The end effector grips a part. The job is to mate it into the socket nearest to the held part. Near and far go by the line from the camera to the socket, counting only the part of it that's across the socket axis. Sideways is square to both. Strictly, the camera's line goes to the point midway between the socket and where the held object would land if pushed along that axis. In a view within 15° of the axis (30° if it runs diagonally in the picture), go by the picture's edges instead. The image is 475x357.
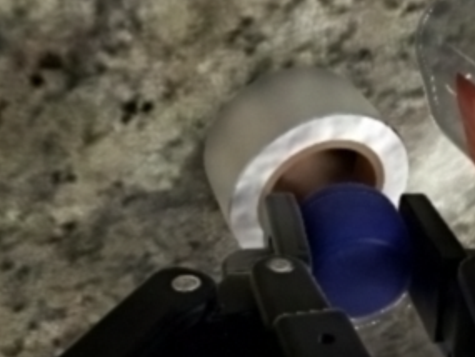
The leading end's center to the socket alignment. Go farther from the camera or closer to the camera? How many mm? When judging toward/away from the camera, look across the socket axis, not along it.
2.0 mm farther
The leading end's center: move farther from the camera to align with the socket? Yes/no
yes
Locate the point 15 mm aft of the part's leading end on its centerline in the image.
[352, 262]
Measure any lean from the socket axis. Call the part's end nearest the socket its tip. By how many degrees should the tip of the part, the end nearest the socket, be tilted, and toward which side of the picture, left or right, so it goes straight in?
10.9° to the left
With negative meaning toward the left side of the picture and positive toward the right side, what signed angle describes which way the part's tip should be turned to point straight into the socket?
-10.9°
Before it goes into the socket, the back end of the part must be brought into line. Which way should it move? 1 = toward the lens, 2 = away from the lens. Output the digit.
2
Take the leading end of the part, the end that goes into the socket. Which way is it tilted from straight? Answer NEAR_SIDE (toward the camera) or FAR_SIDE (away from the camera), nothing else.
FAR_SIDE
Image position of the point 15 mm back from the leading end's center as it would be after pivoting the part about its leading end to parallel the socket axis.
[367, 263]
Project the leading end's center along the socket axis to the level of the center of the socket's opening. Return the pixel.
[320, 192]
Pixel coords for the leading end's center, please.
[342, 225]
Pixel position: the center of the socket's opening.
[322, 197]
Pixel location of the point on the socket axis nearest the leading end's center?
[343, 230]
